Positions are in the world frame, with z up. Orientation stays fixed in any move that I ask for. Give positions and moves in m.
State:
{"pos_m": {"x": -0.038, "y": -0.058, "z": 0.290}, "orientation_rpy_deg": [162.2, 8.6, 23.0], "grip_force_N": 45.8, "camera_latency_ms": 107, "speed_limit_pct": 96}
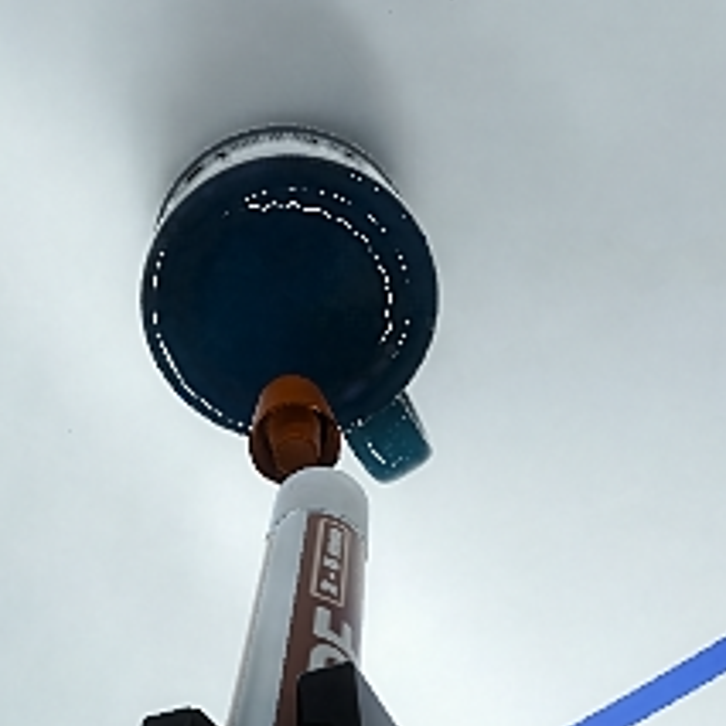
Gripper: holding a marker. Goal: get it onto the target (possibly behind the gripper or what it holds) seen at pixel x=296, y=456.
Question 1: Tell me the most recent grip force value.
45.8 N

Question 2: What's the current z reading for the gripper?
0.290 m
